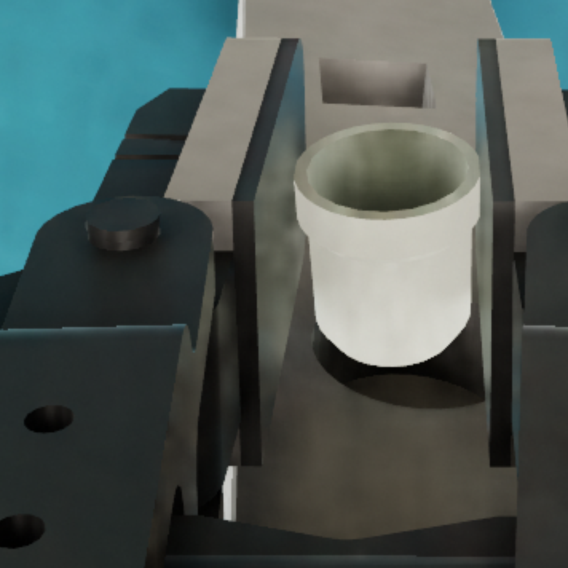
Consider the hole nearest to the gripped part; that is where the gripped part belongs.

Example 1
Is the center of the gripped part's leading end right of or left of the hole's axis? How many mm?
Left, 3 mm
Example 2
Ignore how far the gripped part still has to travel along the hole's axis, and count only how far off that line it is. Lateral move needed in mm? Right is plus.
3 mm
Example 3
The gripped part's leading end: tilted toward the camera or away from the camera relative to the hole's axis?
Away
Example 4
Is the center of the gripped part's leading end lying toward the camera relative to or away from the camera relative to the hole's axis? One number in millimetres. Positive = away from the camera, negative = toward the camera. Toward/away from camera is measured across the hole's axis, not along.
-4
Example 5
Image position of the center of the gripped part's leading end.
(393, 326)
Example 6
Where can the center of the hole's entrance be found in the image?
(419, 344)
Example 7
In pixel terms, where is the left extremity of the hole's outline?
(309, 333)
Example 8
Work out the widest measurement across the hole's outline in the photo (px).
215 px
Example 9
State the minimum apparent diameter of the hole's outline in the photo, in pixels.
119 px
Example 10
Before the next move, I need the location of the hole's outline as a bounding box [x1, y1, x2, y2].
[312, 287, 525, 409]
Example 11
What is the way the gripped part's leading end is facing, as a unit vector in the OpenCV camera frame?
[0.02, 0.93, 0.37]
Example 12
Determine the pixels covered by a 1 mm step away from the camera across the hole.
5.7
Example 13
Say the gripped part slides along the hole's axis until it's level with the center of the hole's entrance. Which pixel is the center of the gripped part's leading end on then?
(389, 364)
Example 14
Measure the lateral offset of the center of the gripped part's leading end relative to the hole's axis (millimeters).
5 mm
